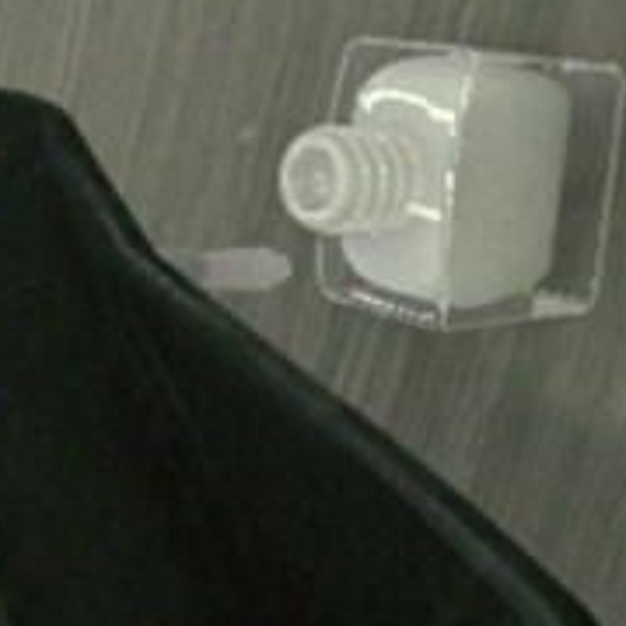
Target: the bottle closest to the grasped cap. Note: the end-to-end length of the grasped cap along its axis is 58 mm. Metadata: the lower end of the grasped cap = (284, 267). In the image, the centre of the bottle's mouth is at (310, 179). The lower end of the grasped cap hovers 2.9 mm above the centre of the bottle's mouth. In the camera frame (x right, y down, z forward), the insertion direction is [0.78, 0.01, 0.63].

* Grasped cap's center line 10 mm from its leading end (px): (209, 269)
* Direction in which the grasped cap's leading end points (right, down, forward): [0.82, 0.03, 0.57]
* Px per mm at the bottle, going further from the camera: 6.6
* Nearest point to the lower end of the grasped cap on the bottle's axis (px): (291, 178)
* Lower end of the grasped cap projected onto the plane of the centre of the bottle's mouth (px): (303, 266)
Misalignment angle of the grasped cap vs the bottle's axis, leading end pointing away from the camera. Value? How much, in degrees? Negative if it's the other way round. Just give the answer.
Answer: -4
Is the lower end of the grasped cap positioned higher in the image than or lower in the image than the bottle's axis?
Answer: Lower
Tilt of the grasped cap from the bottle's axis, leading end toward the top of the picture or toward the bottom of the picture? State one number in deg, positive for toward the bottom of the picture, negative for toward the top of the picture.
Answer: 1
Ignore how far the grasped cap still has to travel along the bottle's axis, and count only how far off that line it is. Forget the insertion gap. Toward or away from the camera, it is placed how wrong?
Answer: Too far away from the camera
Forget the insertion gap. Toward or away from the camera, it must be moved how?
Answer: Toward the camera
